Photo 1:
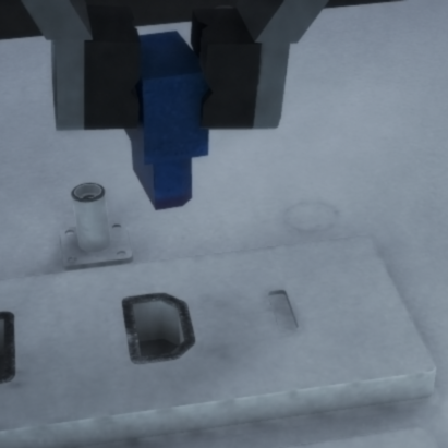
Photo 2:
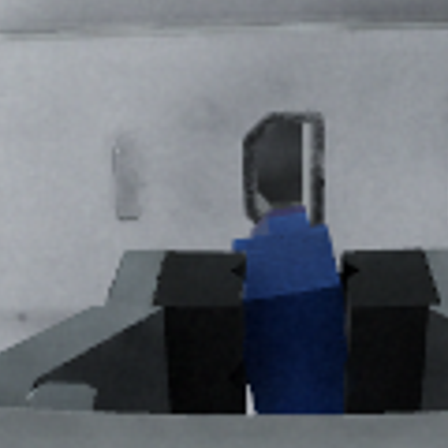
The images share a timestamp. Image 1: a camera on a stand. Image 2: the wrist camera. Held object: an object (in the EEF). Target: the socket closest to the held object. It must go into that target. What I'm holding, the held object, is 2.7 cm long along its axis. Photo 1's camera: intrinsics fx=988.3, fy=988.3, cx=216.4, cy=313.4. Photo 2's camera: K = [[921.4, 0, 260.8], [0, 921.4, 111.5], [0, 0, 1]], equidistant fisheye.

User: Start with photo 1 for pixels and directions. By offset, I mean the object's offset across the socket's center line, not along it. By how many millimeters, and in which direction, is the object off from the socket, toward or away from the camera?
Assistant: 2.4 mm away from the camera

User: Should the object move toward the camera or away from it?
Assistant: toward
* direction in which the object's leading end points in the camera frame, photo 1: [0.01, 0.80, 0.60]
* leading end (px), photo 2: (285, 265)
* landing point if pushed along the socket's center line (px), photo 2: (263, 187)
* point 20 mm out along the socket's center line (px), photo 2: (298, 216)
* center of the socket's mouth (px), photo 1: (158, 326)
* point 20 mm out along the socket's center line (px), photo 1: (151, 250)
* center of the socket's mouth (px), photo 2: (283, 175)

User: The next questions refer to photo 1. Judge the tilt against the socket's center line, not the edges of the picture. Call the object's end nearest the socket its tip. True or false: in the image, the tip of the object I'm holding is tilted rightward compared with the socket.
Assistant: False

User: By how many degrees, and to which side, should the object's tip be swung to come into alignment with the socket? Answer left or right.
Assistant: 1.5 degrees, right
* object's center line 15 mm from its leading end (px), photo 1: (160, 116)
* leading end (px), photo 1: (163, 186)

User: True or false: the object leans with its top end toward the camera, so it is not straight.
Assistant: False

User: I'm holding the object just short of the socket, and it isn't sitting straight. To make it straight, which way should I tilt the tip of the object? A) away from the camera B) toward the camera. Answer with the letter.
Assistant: A
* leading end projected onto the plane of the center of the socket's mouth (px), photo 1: (173, 317)
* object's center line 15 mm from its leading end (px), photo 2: (295, 317)
